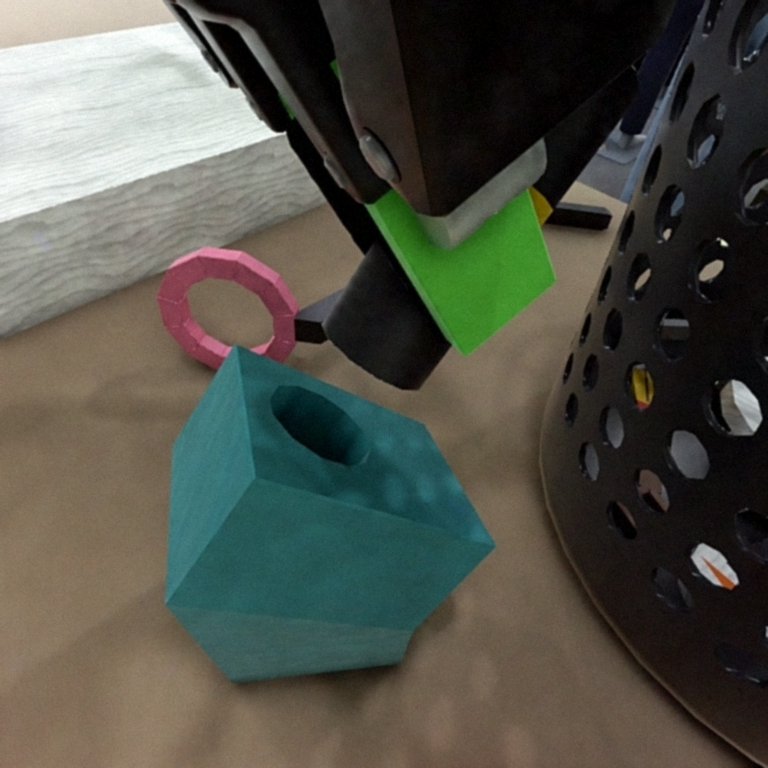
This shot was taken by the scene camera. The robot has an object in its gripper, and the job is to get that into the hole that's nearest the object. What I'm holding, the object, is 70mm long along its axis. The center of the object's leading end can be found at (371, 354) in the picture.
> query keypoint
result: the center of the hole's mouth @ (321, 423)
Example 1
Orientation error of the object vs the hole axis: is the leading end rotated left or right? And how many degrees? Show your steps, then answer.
Leading end at (371, 354)
10 mm back along its center line: (396, 319)
If it were straight, that would be at (397, 320)
The difference has a component of 1.1 px left
At about 4.51 px/mm, that's 1.1 / 4.51 = 0.2 mm
Its tail end leans asin(0.2 / 10) = 1° that way, so its leading end points right
Final answer: 1° right
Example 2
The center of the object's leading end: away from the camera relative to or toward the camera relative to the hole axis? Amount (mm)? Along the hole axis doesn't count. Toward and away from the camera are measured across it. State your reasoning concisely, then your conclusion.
Leading end at (371, 354), hole at (321, 423)
Gap along the axis ≈ 19.3 mm
Pushed straight in, it lands at (326, 417)
Its miss has a component of 7.9 px away from the camera
Scale that way ≈ 1.85 px/mm
Offset = 7.9 / 1.85 = 4.3 mm
Final answer: 4.3 mm away
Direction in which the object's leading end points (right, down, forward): [-0.56, 0.77, 0.30]
